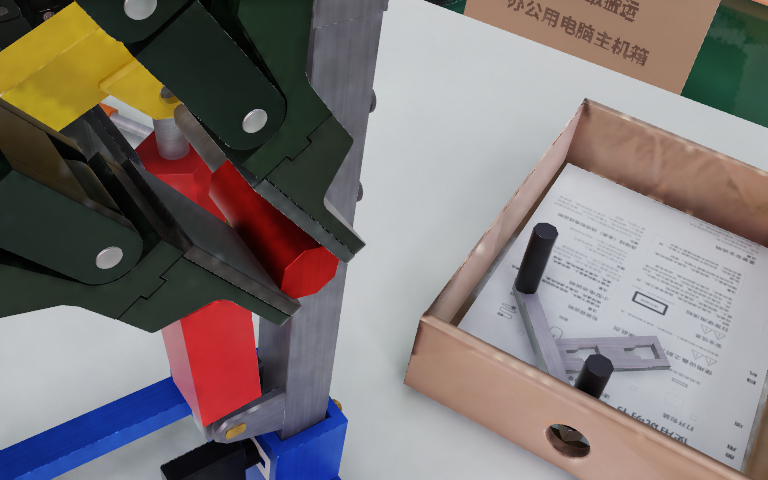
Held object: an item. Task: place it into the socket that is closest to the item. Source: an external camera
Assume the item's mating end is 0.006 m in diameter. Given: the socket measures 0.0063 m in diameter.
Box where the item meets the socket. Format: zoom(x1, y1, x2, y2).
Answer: zoom(100, 70, 240, 210)
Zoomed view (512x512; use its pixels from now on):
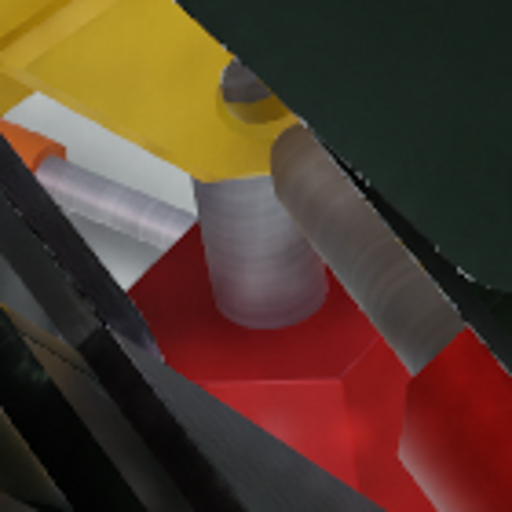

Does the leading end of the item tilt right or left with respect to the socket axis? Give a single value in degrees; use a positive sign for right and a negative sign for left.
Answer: 1

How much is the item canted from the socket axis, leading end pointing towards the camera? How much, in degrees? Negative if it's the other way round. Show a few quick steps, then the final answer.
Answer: If it were straight, the item would be seen about 44° from end-on
It's seen about 40° from end-on
Its tail end leans 44 - 40 = 4° towards the camera, so its leading end points away from the camera
Answer: -4

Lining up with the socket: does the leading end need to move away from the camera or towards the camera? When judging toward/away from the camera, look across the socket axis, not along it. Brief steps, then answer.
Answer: Leading end at (303, 151), socket at (273, 83)
Gap along the axis ≈ 8.0 mm
Pushed straight in, it lands at (243, 78)
Its miss has a component of 22.6 px towards the camera
Scale that way ≈ 12.42 px/mm
Offset = 22.6 / 12.42 = 1.8 mm
Answer: Away

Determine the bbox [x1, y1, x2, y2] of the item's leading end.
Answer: [261, 112, 345, 190]

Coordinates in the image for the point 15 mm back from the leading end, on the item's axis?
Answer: (412, 289)

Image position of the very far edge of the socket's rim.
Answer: (298, 114)

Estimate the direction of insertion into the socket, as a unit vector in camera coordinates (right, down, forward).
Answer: [-0.58, -0.63, 0.51]

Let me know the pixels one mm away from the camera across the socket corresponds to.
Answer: 12.3

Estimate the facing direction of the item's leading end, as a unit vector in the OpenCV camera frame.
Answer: [-0.55, -0.61, 0.57]

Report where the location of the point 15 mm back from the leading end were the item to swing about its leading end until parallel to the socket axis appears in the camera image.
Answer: (423, 297)
